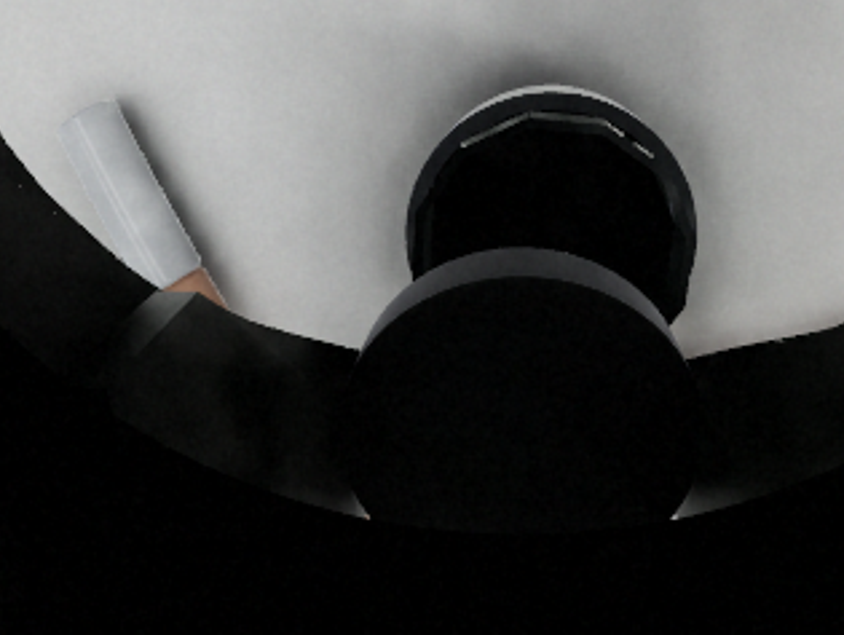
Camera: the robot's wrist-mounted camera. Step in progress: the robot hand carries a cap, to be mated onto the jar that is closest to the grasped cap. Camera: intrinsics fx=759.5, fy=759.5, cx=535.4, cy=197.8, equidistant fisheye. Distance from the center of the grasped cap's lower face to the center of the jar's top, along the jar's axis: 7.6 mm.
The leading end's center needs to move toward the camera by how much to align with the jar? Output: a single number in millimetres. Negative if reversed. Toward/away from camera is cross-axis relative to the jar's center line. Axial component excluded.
19.1
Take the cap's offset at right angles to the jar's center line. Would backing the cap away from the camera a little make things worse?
Yes
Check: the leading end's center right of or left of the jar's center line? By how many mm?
left, 4.6 mm
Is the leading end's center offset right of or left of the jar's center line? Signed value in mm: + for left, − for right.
4.6
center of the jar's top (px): (553, 261)
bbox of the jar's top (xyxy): [412, 120, 692, 388]
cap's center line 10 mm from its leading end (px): (521, 441)
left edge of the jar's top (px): (410, 261)
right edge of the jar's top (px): (695, 260)
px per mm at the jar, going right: 7.0
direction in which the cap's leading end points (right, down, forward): [-0.02, -0.23, 0.97]
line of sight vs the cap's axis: 29°
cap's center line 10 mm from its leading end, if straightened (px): (519, 440)
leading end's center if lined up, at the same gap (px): (554, 278)
